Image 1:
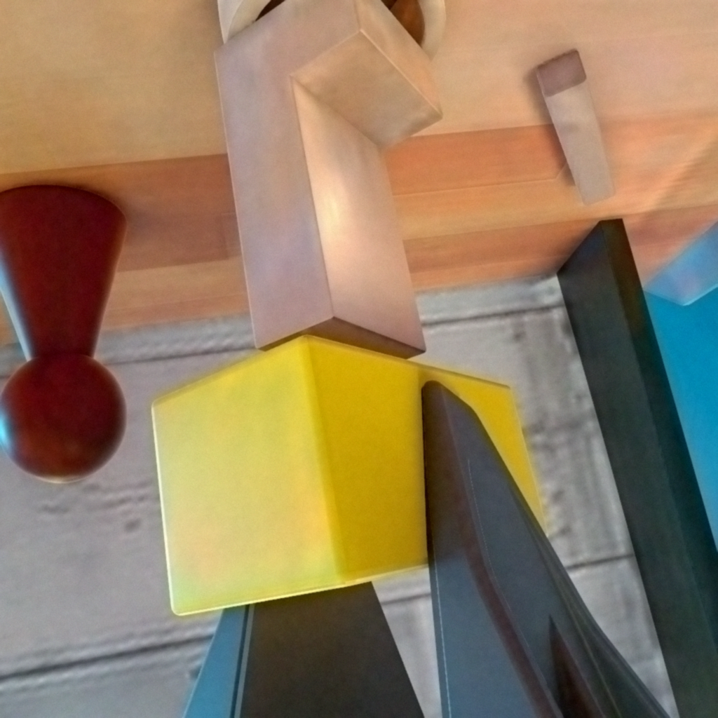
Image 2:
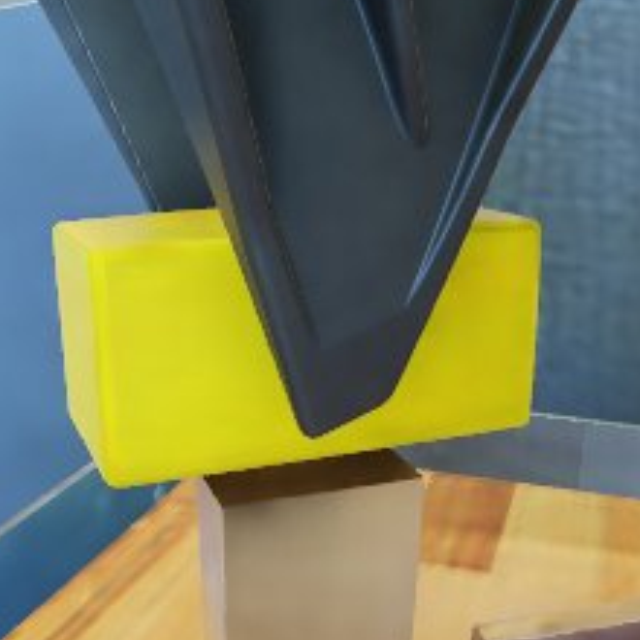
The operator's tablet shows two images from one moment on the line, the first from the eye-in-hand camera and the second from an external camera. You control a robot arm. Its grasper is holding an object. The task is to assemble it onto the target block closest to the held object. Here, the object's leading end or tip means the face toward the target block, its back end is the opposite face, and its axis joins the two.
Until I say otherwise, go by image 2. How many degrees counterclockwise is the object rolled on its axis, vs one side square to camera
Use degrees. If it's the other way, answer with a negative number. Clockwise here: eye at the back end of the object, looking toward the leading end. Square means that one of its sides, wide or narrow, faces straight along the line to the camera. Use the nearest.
23
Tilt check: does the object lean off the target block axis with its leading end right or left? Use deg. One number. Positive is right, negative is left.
-1
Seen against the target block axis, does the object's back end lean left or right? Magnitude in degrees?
1° right
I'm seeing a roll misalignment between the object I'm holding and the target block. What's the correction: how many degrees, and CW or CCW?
2° CW
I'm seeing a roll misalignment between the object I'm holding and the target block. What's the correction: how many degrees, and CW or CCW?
2° CW
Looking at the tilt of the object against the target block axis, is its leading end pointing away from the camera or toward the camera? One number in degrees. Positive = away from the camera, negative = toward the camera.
0
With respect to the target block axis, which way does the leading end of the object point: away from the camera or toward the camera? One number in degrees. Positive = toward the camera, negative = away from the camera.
0
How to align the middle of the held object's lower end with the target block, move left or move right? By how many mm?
1.5 mm right
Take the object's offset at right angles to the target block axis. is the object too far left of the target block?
yes
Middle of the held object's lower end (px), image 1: (356, 390)
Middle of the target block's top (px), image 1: (350, 351)
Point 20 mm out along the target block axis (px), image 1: (371, 470)
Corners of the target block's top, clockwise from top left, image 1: (255, 350), (336, 316), (431, 351), (360, 377)
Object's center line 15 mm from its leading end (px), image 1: (374, 483)
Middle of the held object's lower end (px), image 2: (297, 420)
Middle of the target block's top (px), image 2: (308, 469)
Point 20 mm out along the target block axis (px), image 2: (307, 331)
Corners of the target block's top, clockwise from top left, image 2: (193, 463), (380, 437), (427, 475), (222, 507)
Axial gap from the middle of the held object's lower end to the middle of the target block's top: 7.3 mm
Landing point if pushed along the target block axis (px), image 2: (298, 468)
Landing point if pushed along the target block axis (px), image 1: (348, 348)
